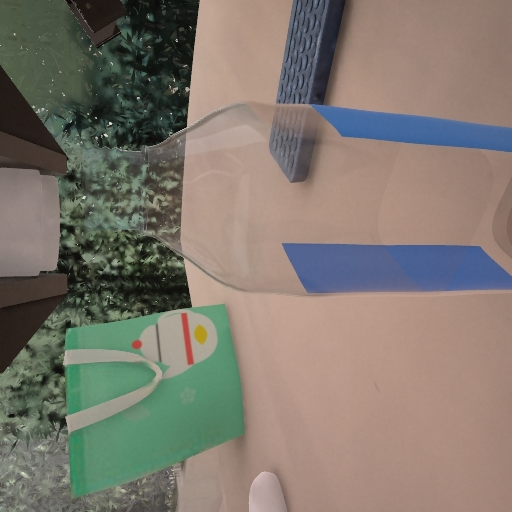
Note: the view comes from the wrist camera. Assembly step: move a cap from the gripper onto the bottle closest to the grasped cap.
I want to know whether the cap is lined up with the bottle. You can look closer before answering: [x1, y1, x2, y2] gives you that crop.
[0, 70, 280, 350]
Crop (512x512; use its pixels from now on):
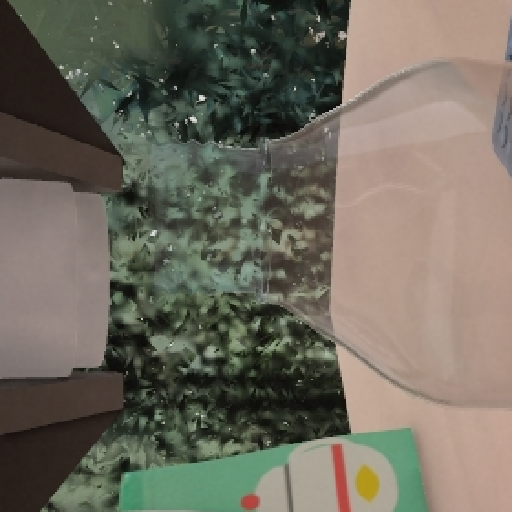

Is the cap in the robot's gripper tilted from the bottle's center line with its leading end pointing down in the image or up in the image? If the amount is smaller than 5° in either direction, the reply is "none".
none

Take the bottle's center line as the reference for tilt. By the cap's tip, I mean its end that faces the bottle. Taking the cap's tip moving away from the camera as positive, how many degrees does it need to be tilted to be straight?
-11°

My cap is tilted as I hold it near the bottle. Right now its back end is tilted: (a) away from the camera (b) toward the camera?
b

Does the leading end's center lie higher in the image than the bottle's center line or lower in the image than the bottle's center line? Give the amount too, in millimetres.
11.2 mm lower

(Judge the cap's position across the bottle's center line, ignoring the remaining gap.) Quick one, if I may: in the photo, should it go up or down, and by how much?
Up, 11.2 mm
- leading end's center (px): [99, 280]
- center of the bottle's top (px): [166, 217]
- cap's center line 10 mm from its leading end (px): [33, 278]
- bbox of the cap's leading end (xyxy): [91, 193, 109, 366]
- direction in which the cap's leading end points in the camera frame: [0.88, 0.00, 0.47]
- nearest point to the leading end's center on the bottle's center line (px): [100, 214]
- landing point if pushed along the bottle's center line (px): [165, 282]
